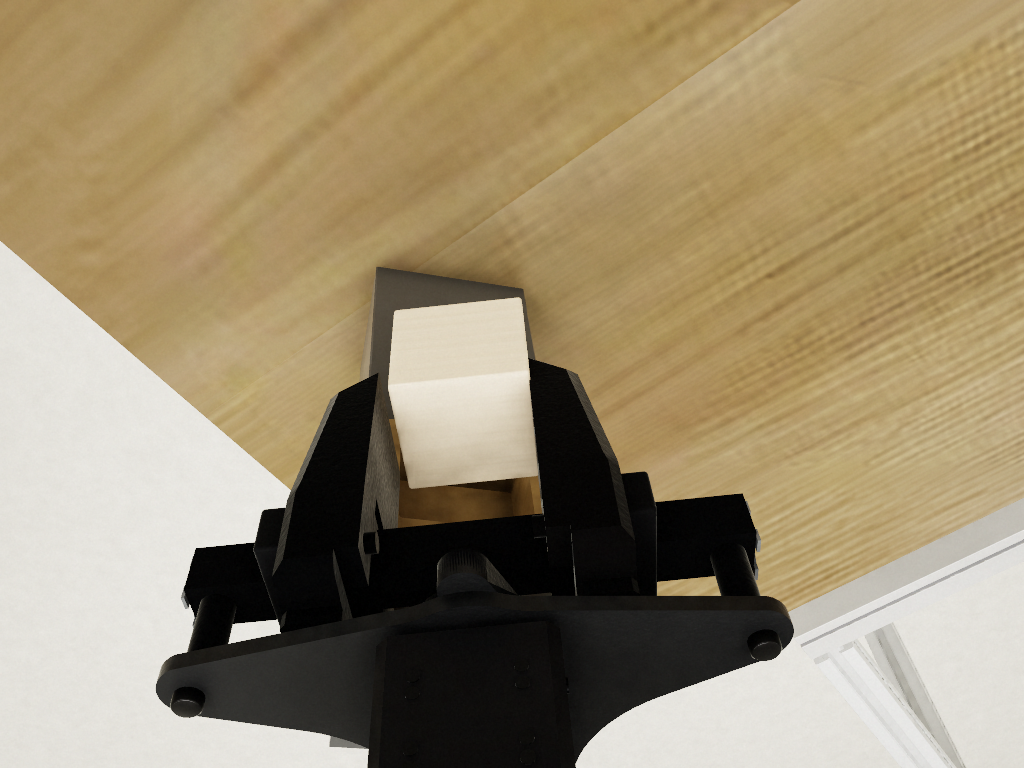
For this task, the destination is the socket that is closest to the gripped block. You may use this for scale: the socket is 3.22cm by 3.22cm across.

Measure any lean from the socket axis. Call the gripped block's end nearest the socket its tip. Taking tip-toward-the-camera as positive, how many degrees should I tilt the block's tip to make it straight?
5 degrees
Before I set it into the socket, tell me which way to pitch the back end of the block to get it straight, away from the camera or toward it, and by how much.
Away from the camera by 5°
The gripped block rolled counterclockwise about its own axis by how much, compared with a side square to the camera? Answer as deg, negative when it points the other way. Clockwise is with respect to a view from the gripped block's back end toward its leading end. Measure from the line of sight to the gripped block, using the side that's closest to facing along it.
-4
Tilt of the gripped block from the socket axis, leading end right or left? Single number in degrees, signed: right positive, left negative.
17
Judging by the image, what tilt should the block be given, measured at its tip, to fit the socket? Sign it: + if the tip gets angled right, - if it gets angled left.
-17°
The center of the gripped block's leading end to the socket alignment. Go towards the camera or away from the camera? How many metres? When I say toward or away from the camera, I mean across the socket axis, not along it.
away, 0.0089 m
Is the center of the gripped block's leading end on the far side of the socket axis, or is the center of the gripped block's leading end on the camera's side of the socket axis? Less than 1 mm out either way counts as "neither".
camera's side
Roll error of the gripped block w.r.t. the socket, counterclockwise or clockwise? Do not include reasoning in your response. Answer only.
clockwise
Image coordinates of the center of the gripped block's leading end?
[473, 441]
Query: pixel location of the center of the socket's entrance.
[466, 478]
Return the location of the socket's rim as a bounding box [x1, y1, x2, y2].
[398, 429, 537, 531]
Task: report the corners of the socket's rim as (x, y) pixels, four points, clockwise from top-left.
[400, 429], [524, 444], [537, 531], [398, 517]
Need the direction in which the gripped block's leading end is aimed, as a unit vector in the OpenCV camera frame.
[0.09, 0.79, 0.61]
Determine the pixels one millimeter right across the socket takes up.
4.1
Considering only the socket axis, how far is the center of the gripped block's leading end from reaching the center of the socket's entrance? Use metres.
0.0183 m
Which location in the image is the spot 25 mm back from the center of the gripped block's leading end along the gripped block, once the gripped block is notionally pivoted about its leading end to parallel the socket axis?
[496, 349]
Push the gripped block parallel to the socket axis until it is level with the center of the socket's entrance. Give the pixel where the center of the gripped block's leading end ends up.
[458, 501]
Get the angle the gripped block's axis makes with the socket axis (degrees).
18 degrees
